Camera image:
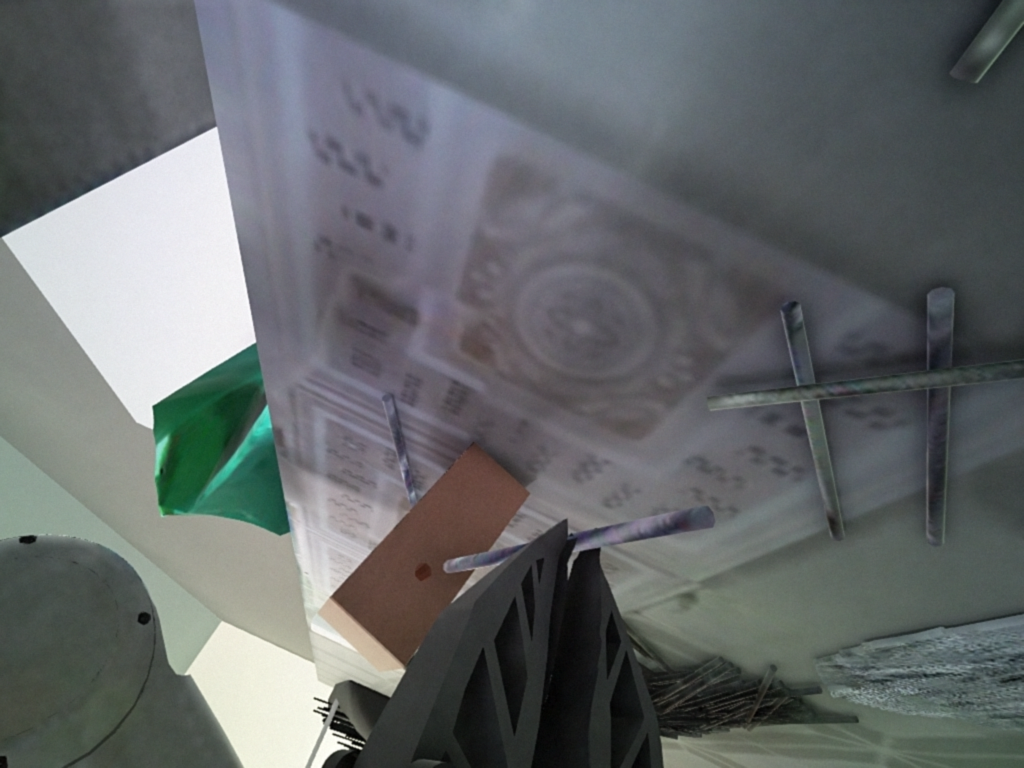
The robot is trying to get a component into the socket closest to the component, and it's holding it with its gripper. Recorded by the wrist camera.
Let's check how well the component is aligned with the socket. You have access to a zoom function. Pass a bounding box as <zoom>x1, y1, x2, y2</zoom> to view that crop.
<zoom>390, 510, 500, 620</zoom>
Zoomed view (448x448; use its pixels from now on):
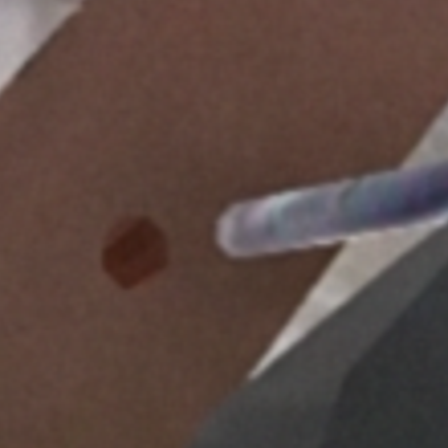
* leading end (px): (239, 230)
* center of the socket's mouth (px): (135, 252)
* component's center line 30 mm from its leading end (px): (414, 197)
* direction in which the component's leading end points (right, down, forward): [-0.57, 0.37, 0.73]
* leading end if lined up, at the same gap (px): (198, 207)
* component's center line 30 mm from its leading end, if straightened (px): (354, 156)
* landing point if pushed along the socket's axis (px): (173, 273)
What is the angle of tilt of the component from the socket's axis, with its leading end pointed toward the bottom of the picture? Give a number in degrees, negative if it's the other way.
-5
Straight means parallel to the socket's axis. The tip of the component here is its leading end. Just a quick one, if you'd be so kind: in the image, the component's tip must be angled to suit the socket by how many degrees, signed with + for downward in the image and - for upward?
+5°
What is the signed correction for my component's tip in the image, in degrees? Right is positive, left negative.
11°
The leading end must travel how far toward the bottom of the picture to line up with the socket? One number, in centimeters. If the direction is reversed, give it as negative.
-0.17
